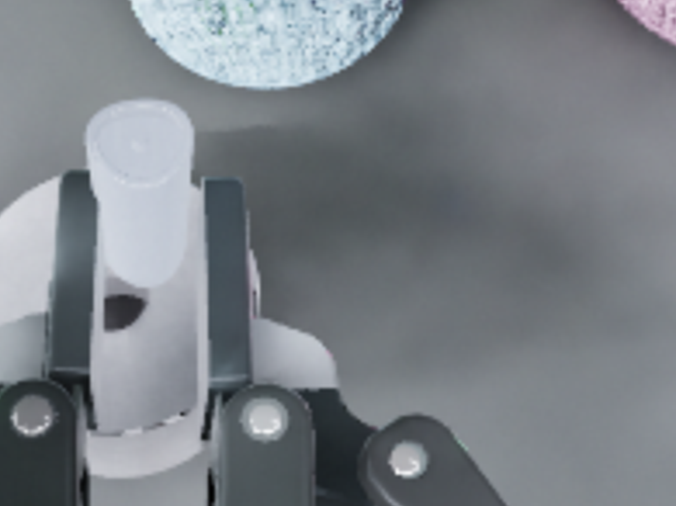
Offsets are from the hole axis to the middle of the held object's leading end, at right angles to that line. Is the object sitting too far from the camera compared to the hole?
No
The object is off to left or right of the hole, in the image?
Right
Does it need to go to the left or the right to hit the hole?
left
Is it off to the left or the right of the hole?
right
